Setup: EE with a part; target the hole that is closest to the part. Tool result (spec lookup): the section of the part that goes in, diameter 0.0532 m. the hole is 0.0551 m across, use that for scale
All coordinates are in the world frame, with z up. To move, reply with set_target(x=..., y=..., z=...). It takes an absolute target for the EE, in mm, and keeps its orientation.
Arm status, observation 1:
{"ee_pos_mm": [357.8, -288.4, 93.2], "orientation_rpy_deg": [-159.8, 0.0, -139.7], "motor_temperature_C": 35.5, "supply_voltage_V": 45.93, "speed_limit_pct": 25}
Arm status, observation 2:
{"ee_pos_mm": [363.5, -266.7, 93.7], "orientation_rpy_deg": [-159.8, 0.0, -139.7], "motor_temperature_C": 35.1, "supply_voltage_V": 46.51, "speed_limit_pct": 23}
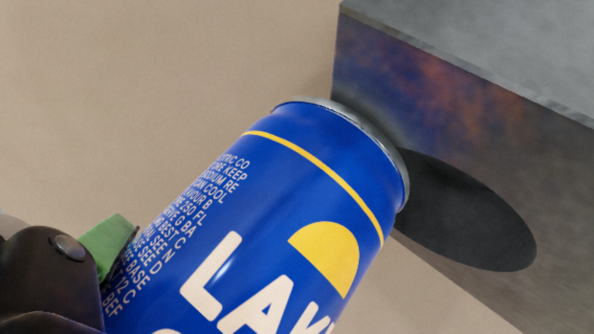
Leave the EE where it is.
set_target(x=363.5, y=-266.7, z=93.7)
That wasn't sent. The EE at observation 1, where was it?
[357.8, -288.4, 93.2]
